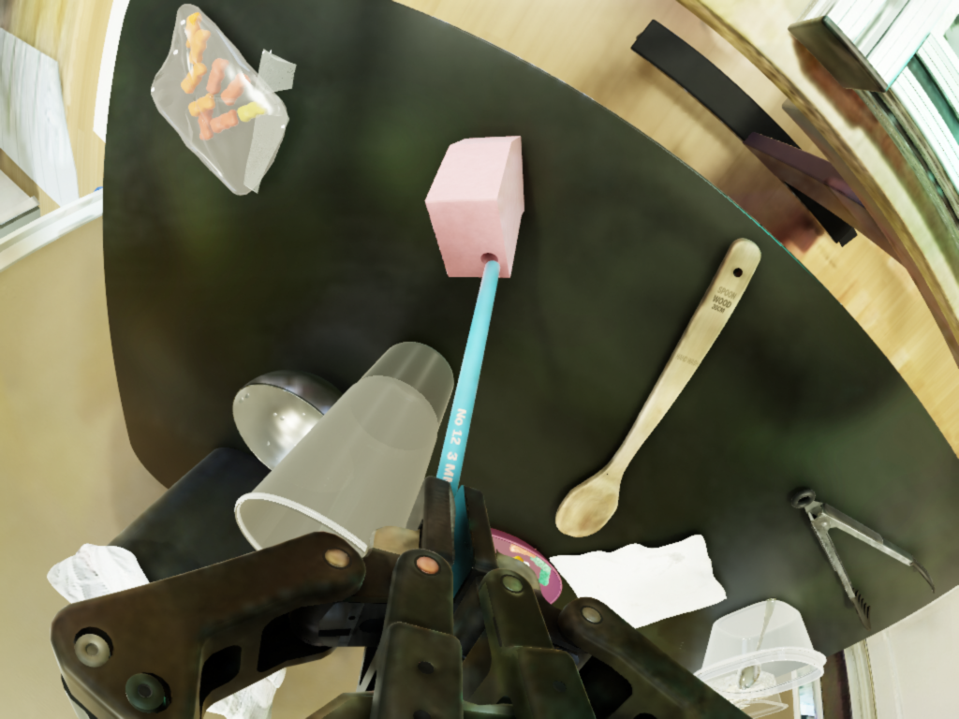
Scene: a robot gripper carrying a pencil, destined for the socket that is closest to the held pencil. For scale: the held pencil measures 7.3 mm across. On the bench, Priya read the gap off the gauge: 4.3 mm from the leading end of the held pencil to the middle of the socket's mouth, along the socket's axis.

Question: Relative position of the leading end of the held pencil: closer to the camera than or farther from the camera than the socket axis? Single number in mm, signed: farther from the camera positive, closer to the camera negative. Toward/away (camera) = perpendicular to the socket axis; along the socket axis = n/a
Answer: -1
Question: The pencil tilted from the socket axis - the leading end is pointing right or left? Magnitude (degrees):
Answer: 0°
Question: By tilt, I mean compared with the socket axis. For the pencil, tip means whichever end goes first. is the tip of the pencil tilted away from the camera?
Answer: yes
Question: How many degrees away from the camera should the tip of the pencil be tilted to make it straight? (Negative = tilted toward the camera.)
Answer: -10°
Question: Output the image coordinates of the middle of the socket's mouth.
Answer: [489, 259]
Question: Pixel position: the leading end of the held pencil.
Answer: [492, 265]
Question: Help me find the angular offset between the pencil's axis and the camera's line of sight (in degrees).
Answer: 36
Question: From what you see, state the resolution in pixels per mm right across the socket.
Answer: 2.1
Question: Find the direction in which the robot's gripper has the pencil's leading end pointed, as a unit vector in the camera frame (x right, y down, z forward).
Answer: [0.15, -0.73, 0.67]
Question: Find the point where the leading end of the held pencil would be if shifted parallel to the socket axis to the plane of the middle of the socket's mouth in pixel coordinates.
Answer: [494, 259]
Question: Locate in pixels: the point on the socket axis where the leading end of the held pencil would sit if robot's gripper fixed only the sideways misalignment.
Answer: [487, 265]
